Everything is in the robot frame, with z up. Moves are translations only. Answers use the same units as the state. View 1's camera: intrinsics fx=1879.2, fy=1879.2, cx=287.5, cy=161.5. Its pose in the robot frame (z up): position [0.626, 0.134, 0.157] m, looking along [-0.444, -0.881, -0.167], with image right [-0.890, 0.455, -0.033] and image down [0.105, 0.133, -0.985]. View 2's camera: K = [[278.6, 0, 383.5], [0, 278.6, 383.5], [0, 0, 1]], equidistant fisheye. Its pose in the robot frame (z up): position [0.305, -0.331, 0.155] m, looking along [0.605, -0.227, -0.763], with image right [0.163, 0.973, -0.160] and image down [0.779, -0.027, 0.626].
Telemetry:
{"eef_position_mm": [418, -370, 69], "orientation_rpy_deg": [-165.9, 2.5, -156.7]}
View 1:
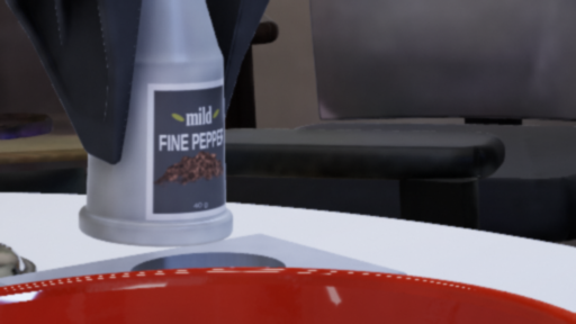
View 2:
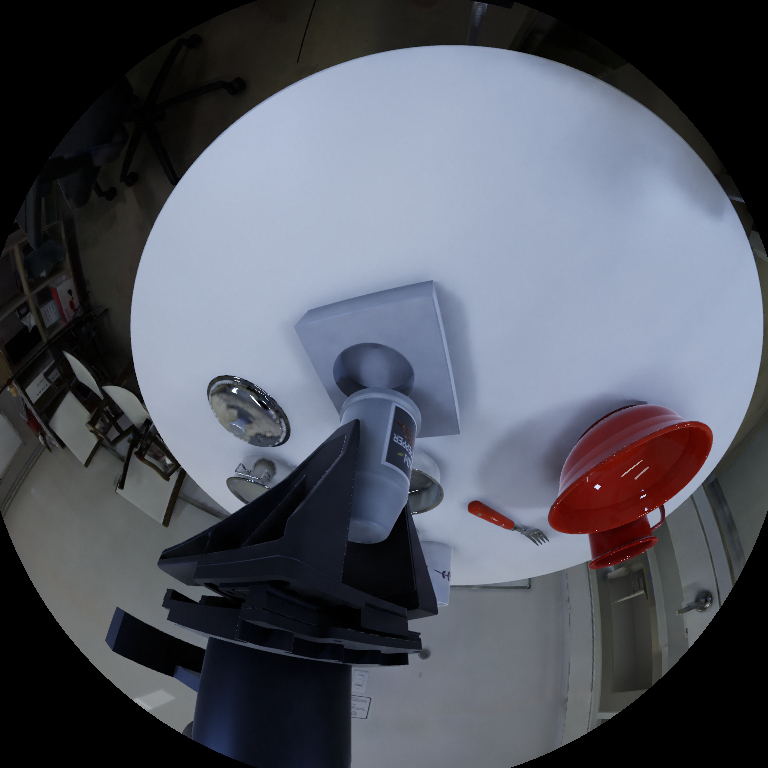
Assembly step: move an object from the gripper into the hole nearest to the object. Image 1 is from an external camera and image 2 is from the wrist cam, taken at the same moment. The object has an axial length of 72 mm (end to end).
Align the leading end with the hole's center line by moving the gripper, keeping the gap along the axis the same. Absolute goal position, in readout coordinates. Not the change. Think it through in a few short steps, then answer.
Now at [418, -370, 69]
Move by [-18, -4, 0]
x: 418 - 18 = 400
y: -370 - 4 = -374
z: 69 + 0 = 69
Answer: [400, -374, 69]
